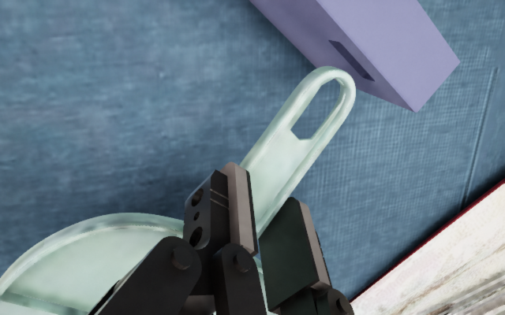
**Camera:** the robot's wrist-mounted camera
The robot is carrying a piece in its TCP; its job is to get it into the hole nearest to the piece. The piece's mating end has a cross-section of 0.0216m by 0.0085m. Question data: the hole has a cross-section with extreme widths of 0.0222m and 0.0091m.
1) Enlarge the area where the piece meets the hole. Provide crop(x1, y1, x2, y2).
crop(210, 0, 450, 240)
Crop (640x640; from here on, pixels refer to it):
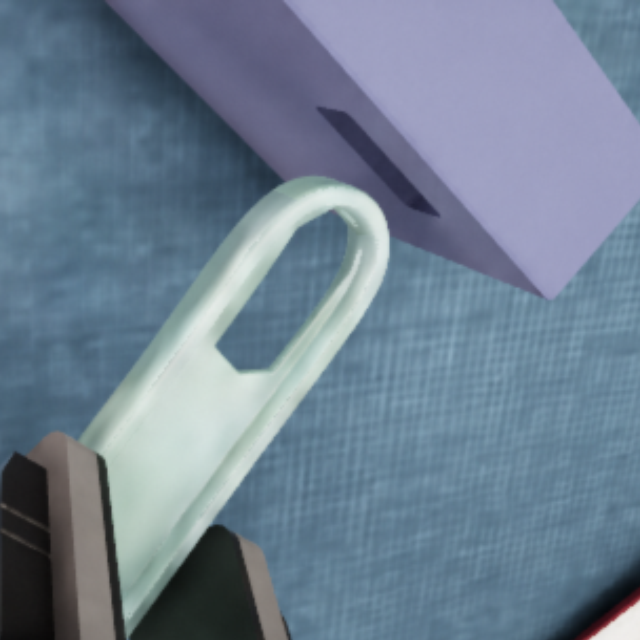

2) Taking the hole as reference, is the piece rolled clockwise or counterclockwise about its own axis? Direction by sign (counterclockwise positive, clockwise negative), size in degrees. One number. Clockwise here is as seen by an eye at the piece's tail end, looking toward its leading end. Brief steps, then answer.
Across its leading end, its midline runs from (332, 169) to (382, 211)
Matched to the hole, that would run from (332, 169) to (382, 211)
So it's rolled about 0°
Answer: 0

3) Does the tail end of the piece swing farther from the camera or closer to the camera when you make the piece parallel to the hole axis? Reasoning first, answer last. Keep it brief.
If it were straight, the piece would be seen about 78° from end-on
It's seen about 81° from end-on
Its tail end leans 81 - 78 = 3° farther from the camera, so its leading end points closer to the camera
Answer: closer

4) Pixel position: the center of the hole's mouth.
(379, 163)

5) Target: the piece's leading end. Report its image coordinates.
(357, 191)

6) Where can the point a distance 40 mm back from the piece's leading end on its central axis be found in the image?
(184, 431)

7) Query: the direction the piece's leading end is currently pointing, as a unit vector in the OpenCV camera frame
[0.57, -0.81, -0.15]

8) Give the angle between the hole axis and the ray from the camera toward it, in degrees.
76 degrees

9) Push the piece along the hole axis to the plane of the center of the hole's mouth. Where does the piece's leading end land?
(380, 164)
